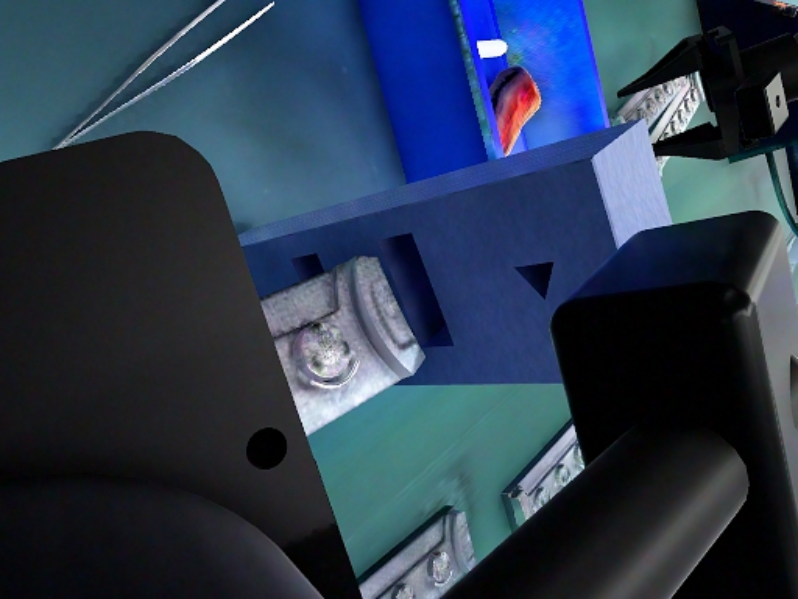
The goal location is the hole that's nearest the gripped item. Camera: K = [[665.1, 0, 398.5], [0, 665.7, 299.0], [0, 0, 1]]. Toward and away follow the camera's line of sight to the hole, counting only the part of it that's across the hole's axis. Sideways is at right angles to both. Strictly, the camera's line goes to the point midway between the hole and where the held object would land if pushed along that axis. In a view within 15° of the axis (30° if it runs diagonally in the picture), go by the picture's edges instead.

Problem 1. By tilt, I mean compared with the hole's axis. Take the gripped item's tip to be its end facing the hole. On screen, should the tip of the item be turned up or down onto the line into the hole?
up

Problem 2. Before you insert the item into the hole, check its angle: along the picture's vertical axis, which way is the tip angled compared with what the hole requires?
Down

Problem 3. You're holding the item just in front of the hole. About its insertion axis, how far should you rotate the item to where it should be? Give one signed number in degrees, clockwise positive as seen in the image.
+14°

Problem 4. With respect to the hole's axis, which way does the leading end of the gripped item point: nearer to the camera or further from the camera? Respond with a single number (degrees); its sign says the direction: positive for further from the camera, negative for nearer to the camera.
-5

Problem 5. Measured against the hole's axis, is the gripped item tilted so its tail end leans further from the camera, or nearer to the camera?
Further

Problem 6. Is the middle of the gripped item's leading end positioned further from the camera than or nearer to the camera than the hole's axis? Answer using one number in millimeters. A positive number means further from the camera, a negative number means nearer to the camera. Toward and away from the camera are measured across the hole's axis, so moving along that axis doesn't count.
0
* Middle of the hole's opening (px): (416, 292)
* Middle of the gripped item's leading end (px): (389, 312)
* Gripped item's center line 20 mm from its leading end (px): (340, 337)
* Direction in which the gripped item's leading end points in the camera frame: [0.70, -0.34, 0.63]
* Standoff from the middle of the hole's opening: 15 mm
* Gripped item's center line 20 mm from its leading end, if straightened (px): (348, 343)
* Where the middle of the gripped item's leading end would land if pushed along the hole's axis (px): (415, 292)
